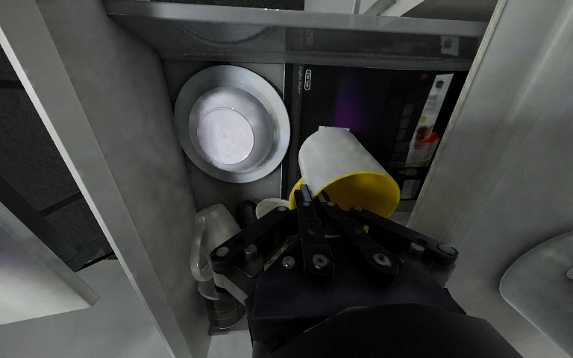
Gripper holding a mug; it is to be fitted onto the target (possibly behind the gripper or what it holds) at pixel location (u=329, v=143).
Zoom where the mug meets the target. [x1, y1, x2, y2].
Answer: [140, 0, 430, 290]
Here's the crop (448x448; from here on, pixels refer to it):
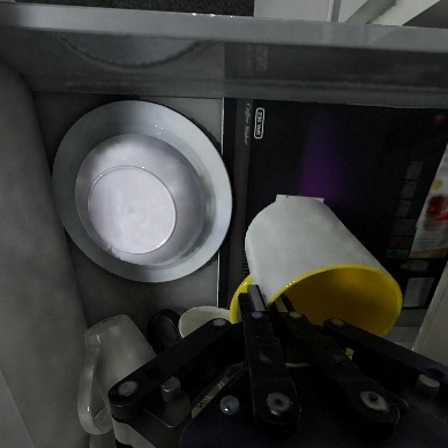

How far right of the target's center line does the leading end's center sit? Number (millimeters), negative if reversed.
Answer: -16.5

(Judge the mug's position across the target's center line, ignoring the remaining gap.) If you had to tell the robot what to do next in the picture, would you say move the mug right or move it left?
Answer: I'd say move it right.

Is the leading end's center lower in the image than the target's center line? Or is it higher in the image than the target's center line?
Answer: lower

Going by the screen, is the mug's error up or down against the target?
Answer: The error is down on the screen.

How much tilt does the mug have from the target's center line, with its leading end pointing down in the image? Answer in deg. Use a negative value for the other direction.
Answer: -12

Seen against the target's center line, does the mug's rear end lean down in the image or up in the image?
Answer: down
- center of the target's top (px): (292, 221)
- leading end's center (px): (290, 240)
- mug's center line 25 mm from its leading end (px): (297, 255)
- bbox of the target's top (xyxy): [216, 96, 393, 308]
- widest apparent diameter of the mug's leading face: 95 px
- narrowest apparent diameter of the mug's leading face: 77 px
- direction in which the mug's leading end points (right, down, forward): [-0.05, -0.60, 0.79]
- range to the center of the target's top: 28.9 cm

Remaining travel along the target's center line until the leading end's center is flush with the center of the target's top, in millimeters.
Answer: Hard to tell at this size: probably 28 to 58 mm. A closer look would help.
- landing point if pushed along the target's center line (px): (276, 226)
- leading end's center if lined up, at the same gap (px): (309, 234)
